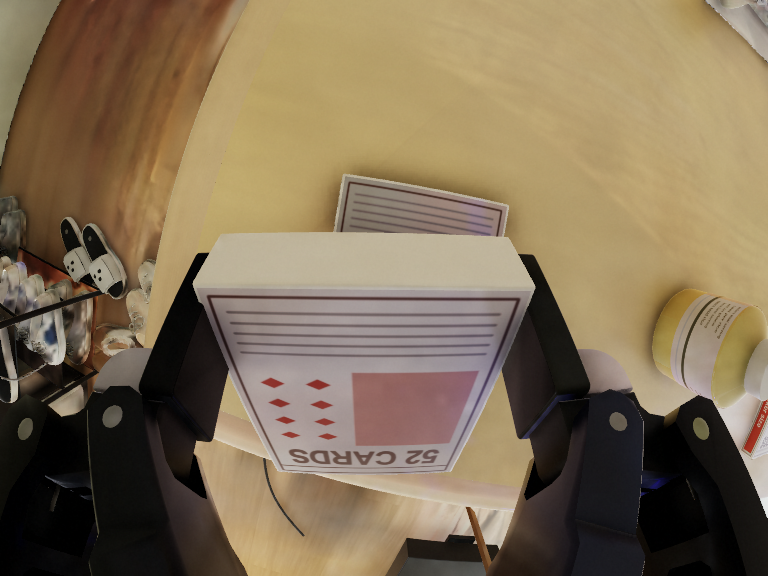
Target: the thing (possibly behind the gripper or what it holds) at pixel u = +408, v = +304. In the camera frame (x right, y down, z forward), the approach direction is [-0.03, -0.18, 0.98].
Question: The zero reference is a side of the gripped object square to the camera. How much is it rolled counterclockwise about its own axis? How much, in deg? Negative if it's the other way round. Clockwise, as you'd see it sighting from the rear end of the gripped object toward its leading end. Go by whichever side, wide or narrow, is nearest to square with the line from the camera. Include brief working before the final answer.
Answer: Across its leading end, its midline runs from (257,361) to (470,362)
Square to the camera, that would run from (256,360) to (470,362)
So it's rolled about 0°
Answer: 0
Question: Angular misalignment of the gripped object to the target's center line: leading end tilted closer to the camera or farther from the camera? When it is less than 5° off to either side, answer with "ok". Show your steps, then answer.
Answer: Leading end at (363,363)
10 mm back along its center line: (363,391)
If it were straight, that would be at (362,377)
The difference has a component of 16.0 px farther from the camera
At about 3.27 px/mm, that's 16.0 / 3.27 = 4.9 mm
Its rear end leans asin(4.9 / 10) = 29° that way, so its leading end points closer to the camera
Answer: closer
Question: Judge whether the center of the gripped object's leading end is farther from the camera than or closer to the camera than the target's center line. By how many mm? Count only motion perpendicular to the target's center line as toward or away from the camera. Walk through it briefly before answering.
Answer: Leading end at (363,363), target at (408,304)
Gap along the axis ≈ 34.7 mm
Pushed straight on, it lands at (366,329)
Its miss has a component of 19.0 px farther from the camera
Scale that way ≈ 2.51 px/mm
Offset = 19.0 / 2.51 = 7.6 mm
Answer: farther, 7.6 mm
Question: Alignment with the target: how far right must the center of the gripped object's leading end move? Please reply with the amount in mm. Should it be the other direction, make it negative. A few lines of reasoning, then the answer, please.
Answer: Leading end at (363,363), target at (408,304)
Gap along the axis ≈ 34.7 mm
Pushed straight on, it lands at (366,329)
Its miss has a component of 46.0 px left
Scale that way ≈ 2.6 px/mm
Offset = 46.0 / 2.6 = 17.7 mm
Answer: 17.7
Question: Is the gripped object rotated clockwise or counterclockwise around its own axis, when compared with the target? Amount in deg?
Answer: counterclockwise, 8°
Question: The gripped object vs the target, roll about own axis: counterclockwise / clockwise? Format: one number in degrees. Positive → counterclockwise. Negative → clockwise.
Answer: 8
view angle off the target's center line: 14°
